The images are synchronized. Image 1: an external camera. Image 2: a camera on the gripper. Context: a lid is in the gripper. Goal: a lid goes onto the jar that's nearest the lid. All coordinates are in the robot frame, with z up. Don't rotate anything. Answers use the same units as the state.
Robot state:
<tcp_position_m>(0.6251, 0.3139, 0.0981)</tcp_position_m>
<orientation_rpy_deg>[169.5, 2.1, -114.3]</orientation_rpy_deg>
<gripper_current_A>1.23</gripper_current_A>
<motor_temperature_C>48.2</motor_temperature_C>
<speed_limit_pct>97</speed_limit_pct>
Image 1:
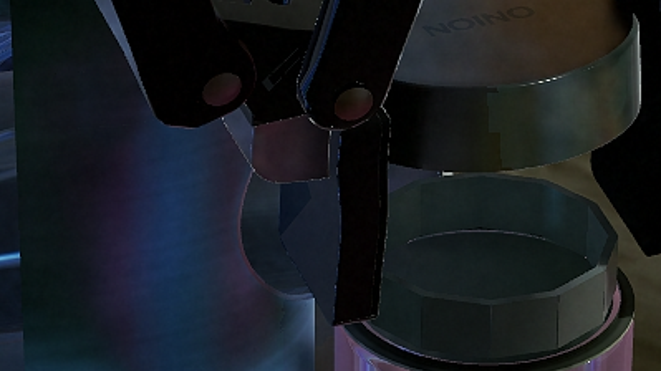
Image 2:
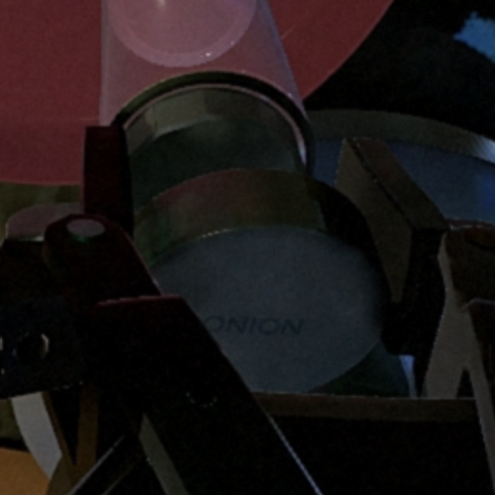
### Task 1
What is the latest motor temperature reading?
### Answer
48.2 C

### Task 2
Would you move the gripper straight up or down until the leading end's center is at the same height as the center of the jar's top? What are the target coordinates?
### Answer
(0.6251, 0.3139, 0.0750)
